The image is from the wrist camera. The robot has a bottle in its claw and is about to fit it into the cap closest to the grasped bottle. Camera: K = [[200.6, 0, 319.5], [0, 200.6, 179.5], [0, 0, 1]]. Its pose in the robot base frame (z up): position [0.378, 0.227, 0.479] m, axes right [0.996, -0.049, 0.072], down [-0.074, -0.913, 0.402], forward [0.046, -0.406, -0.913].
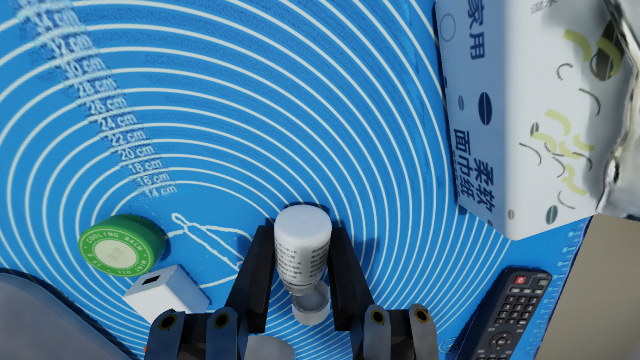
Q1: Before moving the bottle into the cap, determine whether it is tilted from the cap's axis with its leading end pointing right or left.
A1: Left

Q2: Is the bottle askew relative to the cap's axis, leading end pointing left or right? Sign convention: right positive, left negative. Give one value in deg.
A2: -5

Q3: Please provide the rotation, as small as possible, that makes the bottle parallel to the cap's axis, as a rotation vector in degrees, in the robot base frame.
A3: [-4, 0, 6]

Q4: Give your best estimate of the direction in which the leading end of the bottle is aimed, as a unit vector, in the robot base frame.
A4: [-0.13, -0.99, -0.08]

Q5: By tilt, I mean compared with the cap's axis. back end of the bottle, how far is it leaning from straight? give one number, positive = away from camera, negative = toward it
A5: -5°

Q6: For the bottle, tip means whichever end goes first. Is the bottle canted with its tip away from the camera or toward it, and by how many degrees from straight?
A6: Tip away from the camera, 5°

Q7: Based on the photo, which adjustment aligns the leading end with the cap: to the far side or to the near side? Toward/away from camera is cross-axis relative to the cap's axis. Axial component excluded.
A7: Far side

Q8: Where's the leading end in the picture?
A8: (300, 280)

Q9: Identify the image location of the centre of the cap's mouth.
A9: (310, 293)

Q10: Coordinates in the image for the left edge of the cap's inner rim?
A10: (293, 296)

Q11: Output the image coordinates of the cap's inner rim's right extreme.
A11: (327, 291)

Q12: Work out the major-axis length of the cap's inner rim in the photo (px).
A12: 34 px

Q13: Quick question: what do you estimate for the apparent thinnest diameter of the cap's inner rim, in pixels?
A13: 31 px

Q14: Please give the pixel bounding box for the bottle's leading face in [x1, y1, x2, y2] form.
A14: [283, 266, 316, 296]

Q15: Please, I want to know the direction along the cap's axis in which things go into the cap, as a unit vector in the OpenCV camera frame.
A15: [0.02, 0.91, 0.40]

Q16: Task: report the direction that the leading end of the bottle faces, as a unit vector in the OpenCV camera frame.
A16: [-0.09, 0.88, 0.46]

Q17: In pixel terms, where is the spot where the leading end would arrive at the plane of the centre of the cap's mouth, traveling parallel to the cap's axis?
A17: (301, 296)

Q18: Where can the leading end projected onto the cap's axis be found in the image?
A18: (309, 277)
